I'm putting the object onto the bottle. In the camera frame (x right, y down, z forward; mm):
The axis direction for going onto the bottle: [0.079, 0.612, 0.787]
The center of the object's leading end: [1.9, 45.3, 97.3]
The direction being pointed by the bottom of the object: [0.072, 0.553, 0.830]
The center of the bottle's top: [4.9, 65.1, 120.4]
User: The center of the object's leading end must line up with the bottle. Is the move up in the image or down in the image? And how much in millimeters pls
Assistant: 1.5 mm down
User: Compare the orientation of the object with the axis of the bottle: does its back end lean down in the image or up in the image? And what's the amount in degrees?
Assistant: 4 deg down
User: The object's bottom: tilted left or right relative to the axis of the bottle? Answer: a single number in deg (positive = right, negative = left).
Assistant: 0
